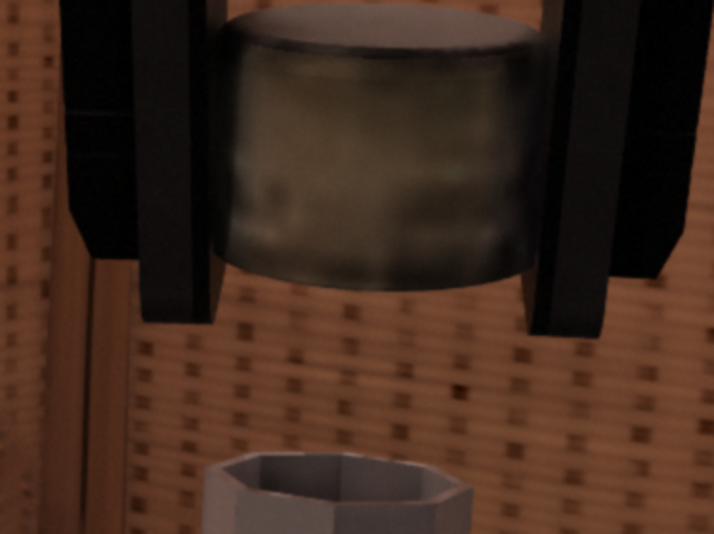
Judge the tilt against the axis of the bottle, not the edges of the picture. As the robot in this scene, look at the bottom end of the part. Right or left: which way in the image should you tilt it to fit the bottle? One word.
left
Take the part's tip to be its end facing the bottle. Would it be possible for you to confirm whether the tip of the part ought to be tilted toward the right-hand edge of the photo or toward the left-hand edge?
It ought to be tilted toward the left-hand edge.
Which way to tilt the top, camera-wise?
Away from the camera.
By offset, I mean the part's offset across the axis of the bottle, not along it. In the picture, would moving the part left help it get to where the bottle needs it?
Yes
